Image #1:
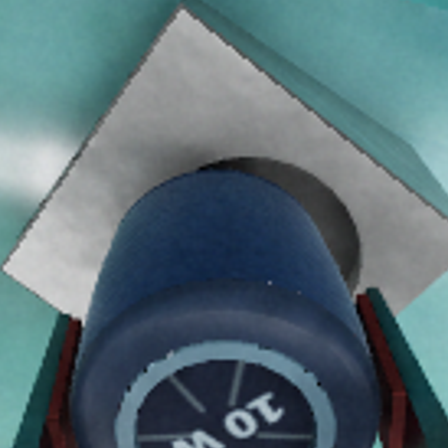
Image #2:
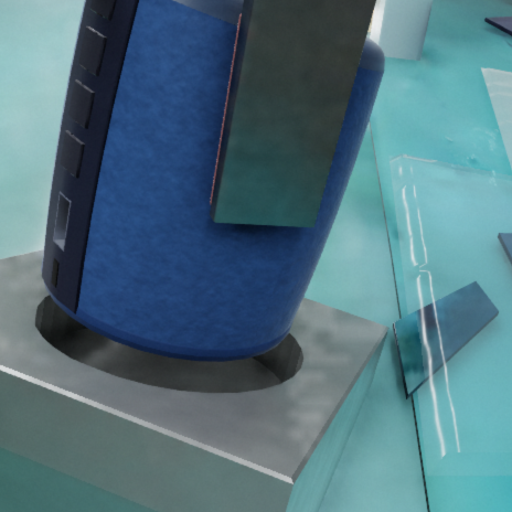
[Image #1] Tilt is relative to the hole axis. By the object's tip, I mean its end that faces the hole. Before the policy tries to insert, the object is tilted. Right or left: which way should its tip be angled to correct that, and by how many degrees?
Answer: Right, 8 degrees
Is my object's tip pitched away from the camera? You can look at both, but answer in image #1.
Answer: Yes.
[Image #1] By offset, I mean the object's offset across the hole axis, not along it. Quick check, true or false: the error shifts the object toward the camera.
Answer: False
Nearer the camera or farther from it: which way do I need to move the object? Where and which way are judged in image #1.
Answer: Nearer the camera.
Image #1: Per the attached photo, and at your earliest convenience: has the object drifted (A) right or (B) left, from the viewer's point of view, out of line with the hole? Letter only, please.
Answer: B
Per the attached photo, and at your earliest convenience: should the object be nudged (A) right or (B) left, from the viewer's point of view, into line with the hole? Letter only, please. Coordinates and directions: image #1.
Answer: A
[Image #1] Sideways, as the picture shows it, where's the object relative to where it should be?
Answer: Too far left
